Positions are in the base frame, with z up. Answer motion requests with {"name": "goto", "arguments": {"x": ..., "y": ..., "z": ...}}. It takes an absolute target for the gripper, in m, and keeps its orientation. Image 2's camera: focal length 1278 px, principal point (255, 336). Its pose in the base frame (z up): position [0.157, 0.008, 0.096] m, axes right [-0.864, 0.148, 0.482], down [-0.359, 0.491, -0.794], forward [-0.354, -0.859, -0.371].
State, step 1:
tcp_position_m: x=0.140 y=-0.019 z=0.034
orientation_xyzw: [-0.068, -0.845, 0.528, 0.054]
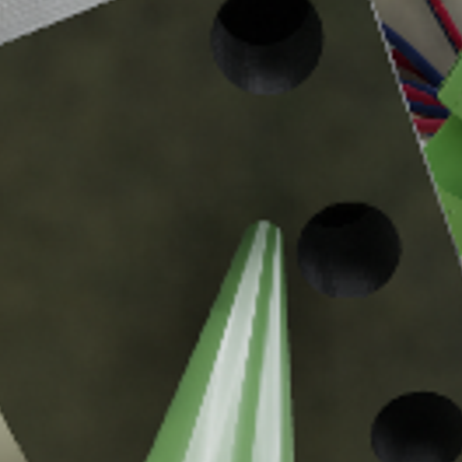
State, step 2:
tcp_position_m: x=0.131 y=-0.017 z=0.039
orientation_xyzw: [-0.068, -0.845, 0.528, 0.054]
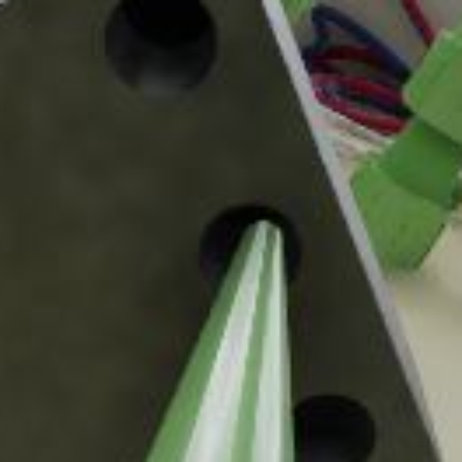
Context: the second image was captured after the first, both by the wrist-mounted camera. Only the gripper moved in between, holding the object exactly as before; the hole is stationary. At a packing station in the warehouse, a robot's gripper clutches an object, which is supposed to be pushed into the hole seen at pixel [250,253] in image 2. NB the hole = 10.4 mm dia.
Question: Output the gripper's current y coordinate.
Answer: -0.017 m
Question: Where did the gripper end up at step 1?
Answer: x=0.140 y=-0.019 z=0.034
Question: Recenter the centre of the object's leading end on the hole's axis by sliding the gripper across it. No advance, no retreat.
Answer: {"name": "goto", "arguments": {"x": 0.131, "y": -0.017, "z": 0.036}}
